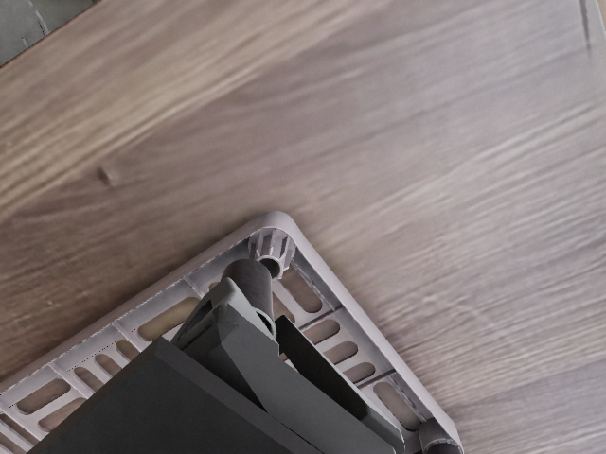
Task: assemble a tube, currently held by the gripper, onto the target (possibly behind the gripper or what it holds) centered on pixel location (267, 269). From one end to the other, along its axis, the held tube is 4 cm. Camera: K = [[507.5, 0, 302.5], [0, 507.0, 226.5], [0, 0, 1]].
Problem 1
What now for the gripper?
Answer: Tilt the tube's back end 5° to the left, pivoting on its leading end. Move the tube 8 mm to the right and 4 mm toward the viewer. Then guide it straight on.
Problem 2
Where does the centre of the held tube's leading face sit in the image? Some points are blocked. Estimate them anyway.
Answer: (246,278)
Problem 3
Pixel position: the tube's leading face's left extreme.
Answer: (222,273)
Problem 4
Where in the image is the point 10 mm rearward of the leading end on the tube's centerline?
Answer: (245,290)
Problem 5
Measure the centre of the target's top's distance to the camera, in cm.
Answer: 23.7 cm
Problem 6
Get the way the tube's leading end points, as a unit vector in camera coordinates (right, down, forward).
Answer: [-0.04, -0.46, 0.89]
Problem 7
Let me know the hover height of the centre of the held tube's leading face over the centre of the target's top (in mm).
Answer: 5
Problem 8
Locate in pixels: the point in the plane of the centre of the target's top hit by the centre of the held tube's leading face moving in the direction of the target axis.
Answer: (248,272)
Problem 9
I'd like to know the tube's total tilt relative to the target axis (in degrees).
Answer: 5
